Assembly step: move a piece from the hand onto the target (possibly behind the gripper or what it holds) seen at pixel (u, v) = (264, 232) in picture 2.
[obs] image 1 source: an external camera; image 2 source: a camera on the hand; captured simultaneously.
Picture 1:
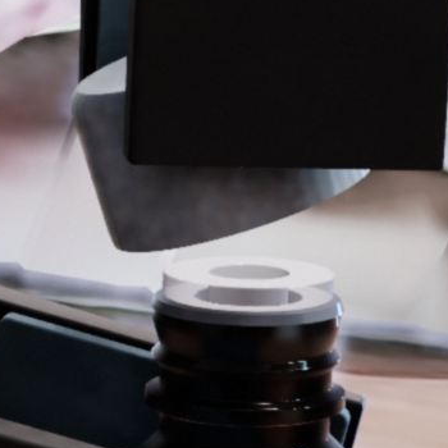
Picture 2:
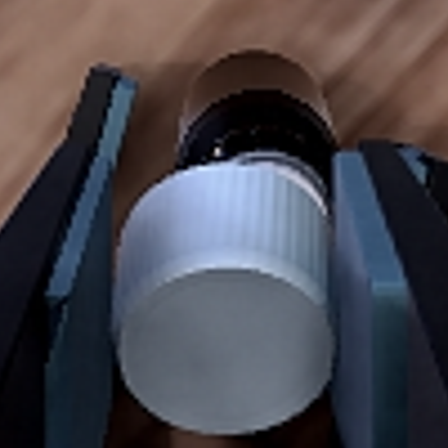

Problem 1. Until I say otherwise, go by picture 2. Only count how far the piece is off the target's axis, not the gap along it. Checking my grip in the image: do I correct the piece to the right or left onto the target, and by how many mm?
Right, 5.0 mm

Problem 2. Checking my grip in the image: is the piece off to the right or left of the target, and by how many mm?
Left, 5.0 mm

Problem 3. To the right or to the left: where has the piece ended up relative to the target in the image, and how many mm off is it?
To the left, 5.0 mm

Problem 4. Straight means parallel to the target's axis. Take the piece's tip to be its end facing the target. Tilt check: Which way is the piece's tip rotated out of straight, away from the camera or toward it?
The tip is rotated 19° toward the camera.

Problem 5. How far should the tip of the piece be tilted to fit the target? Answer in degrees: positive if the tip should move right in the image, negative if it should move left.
-2°
